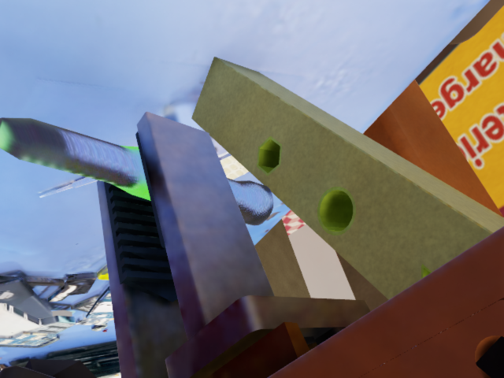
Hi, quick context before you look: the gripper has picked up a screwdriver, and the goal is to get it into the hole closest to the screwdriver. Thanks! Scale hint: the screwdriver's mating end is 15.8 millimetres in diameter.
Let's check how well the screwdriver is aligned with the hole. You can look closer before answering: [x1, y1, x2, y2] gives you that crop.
[200, 140, 370, 310]
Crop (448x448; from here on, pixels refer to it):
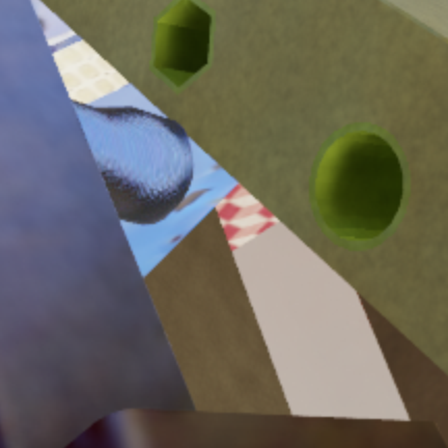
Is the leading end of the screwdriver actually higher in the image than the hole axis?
No
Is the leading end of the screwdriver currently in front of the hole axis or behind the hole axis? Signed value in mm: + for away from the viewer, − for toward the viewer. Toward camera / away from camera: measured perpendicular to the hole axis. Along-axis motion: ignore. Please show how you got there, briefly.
Leading end at (167, 174), hole at (357, 186)
Gap along the axis ≈ 34.9 mm
Pushed straight in, it lands at (325, 189)
Its miss has a component of 32.2 px away from the viewer
Scale that way ≈ 4.78 px/mm
Offset = 32.2 / 4.78 = 6.7 mm
So: 6.7
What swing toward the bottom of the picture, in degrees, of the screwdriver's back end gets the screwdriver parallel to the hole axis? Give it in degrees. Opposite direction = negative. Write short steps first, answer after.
Leading end at (167, 174)
10 mm back along its center line: (115, 160)
If it were straight, that would be at (114, 170)
The difference has a component of 9.8 px toward the top of the picture
At about 7.14 px/mm, that's 9.8 / 7.14 = 1.4 mm
Its back end leans asin(1.4 / 10) = 8° that way, so its leading end points toward the bottom of the picture
So: 8
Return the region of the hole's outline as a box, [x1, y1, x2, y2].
[315, 131, 402, 241]
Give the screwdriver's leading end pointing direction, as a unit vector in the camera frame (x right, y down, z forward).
[0.74, 0.23, 0.63]
